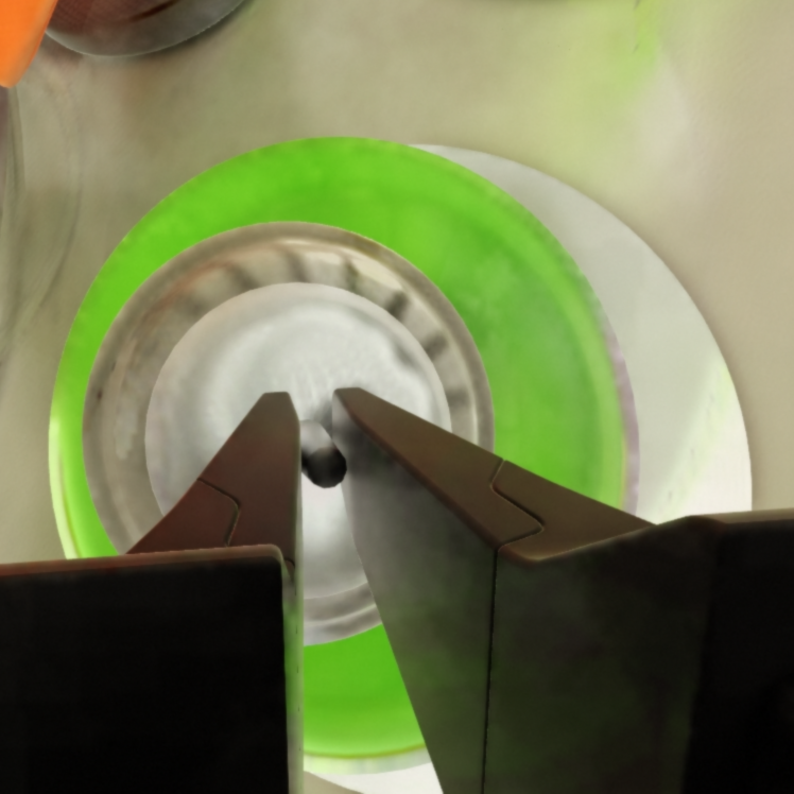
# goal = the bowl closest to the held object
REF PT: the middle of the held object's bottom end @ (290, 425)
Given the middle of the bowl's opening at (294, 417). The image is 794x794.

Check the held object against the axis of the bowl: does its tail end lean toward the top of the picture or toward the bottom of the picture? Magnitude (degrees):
6 degrees down
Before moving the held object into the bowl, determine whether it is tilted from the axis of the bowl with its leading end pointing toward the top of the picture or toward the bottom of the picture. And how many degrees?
6 degrees up
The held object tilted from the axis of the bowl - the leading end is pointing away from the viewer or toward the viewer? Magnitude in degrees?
26 degrees away
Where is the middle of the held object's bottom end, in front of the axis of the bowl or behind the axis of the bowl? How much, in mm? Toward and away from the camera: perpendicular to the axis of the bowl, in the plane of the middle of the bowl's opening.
14.6 mm in front
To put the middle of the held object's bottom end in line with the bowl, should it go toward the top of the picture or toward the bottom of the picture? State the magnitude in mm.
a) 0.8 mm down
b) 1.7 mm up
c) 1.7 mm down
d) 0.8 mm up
b
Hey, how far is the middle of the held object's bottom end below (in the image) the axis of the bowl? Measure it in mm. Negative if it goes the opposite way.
1.7
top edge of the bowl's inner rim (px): (320, 145)
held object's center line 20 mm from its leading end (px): (302, 439)
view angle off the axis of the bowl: 19 degrees
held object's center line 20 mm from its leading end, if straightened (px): (252, 421)
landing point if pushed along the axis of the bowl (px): (347, 430)
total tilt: 27 degrees
